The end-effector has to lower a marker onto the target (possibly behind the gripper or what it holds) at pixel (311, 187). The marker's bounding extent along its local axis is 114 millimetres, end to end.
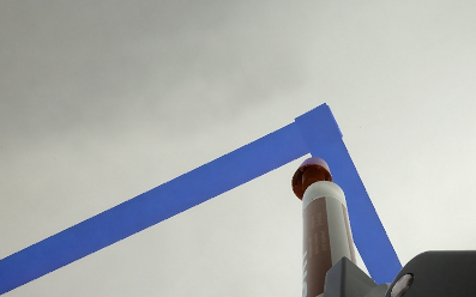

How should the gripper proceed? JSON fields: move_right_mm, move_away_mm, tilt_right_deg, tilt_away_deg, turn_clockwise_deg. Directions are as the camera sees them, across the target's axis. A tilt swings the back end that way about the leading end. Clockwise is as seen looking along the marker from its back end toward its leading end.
{"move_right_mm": -5.9, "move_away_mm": 0.4, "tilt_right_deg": -4, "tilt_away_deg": -4, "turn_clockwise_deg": 0}
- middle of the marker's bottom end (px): (323, 200)
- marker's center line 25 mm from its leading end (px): (326, 226)
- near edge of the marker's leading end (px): (326, 180)
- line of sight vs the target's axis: 17°
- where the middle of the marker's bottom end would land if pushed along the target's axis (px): (324, 188)
